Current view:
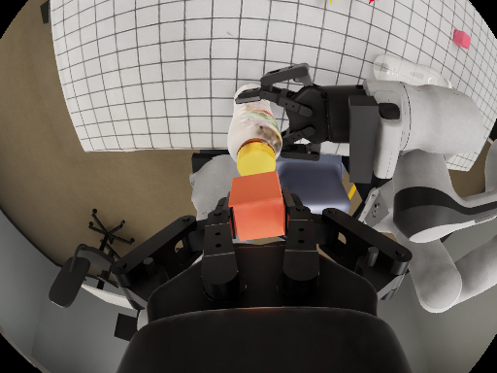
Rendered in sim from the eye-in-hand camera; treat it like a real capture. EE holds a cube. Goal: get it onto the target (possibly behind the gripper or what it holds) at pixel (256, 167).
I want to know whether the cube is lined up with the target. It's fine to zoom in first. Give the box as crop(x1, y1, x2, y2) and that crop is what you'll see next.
crop(180, 90, 340, 250)
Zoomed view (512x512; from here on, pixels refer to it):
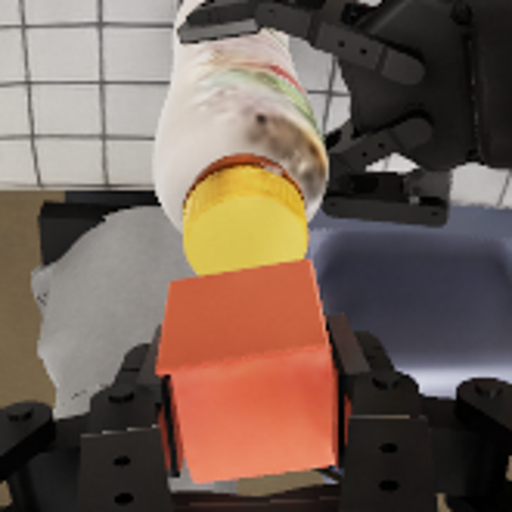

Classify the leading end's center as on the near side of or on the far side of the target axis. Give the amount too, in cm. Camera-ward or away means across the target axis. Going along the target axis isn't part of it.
0.4 cm to the near side

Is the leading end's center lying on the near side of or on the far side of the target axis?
near side

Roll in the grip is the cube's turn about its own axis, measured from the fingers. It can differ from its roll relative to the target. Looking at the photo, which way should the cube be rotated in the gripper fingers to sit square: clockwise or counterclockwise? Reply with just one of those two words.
clockwise

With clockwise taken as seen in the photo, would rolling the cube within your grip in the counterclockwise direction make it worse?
Yes

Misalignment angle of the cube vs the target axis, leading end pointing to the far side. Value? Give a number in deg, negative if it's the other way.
9

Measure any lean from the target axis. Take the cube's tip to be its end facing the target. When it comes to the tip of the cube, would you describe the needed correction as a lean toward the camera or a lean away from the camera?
Toward

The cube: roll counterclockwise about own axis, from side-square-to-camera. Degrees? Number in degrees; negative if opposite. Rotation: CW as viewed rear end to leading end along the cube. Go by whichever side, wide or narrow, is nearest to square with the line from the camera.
8
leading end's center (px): [251, 326]
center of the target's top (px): [246, 247]
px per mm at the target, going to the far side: 2.6
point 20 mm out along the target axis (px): [249, 291]
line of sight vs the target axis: 38 degrees
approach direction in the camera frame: [-0.01, -0.68, 0.73]
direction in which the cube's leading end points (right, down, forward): [0.01, -0.56, 0.83]
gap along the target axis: 3.7 cm
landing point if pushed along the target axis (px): [245, 238]
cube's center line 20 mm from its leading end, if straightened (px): [254, 386]
